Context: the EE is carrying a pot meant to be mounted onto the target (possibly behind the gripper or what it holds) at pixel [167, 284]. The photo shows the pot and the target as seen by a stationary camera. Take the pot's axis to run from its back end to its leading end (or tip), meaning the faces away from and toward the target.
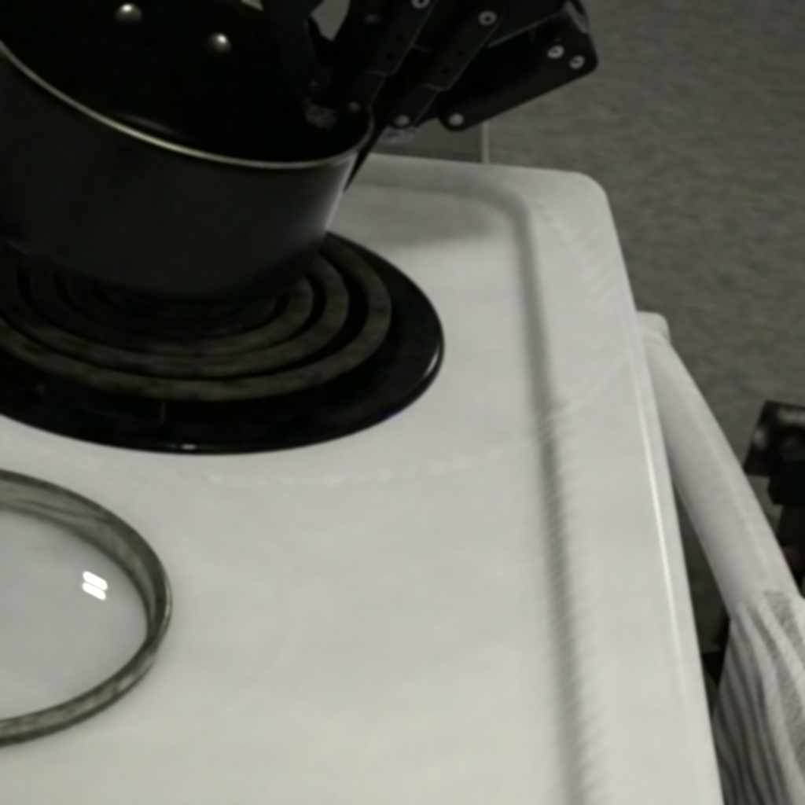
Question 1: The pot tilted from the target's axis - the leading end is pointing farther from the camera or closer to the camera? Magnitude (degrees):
2° farther

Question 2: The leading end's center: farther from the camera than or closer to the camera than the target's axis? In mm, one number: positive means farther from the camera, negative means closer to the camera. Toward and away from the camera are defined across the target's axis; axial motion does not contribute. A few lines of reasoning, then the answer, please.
Leading end at (124, 213), target at (167, 284)
Gap along the axis ≈ 28.4 mm
Pushed straight on, it lands at (119, 285)
Its miss has a component of 4.9 px closer to the camera
Scale that way ≈ 1.27 px/mm
Offset = 4.9 / 1.27 = 3.9 mm
Answer: -3.9

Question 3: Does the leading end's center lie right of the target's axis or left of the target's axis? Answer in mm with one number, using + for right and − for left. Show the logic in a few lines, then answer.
Leading end at (124, 213), target at (167, 284)
Gap along the axis ≈ 28.4 mm
Pushed straight on, it lands at (119, 285)
Its miss has a component of 48.4 px left
Scale that way ≈ 2.83 px/mm
Offset = 48.4 / 2.83 = 17.1 mm
Answer: -17.1
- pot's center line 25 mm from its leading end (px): (145, 152)
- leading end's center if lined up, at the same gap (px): (173, 212)
